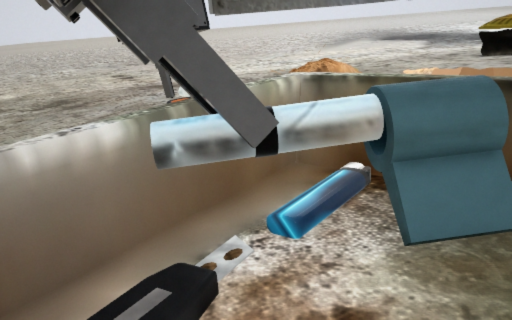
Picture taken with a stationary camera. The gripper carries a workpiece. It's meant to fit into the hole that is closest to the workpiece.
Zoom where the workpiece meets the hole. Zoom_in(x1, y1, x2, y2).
zoom_in(150, 0, 410, 260)
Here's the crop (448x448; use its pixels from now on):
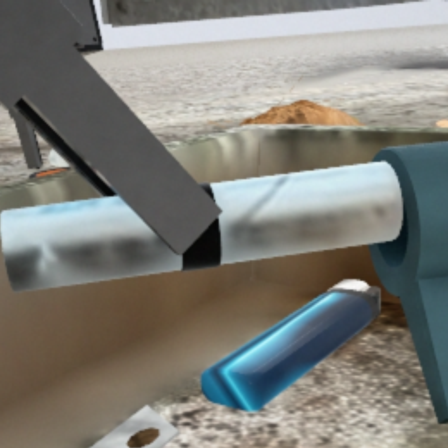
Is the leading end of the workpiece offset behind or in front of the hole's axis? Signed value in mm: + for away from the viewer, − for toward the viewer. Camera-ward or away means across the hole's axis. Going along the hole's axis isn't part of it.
-3
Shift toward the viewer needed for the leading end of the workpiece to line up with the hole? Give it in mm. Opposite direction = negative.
-3
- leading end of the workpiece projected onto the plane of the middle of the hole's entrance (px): [391, 200]
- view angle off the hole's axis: 69°
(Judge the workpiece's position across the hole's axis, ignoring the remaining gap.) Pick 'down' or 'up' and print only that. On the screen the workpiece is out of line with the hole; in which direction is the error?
up
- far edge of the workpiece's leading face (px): [374, 202]
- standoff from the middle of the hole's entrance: 1 mm
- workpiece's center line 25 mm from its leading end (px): [285, 215]
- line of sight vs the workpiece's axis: 70°
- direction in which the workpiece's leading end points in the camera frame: [0.99, -0.14, 0.09]
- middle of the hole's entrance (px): [389, 223]
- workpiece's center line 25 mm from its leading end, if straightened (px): [285, 212]
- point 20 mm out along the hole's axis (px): [309, 232]
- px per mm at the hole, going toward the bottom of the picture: 4.2
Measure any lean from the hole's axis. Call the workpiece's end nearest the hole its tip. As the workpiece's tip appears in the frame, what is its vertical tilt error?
Tip tilted up
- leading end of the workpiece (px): [388, 200]
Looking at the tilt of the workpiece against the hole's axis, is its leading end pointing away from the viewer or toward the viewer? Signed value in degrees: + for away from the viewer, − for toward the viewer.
-1
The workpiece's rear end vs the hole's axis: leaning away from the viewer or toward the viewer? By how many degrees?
1° away
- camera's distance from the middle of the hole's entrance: 20.2 cm
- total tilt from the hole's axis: 2°
